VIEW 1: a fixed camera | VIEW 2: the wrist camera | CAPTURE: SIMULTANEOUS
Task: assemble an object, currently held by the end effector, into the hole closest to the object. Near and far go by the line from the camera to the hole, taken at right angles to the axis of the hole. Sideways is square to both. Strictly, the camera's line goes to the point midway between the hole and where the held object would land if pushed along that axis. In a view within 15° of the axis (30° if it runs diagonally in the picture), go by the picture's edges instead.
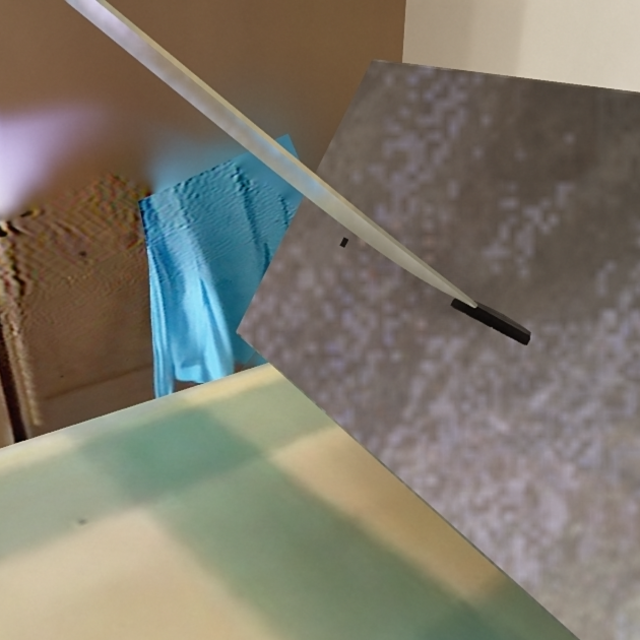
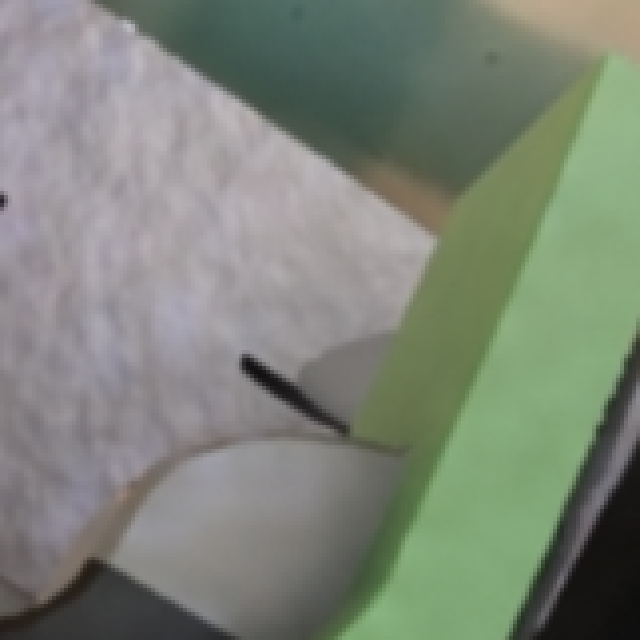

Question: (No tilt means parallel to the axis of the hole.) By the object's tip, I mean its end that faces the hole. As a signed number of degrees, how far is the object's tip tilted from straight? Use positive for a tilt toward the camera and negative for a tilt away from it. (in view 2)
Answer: -5.1°
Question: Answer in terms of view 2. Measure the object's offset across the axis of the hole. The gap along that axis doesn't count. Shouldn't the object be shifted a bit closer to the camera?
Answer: Yes
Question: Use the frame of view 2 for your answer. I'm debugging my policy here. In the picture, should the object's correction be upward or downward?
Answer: Upward
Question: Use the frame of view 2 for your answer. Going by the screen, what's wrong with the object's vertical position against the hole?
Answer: It's low
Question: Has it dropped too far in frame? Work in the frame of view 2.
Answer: Yes
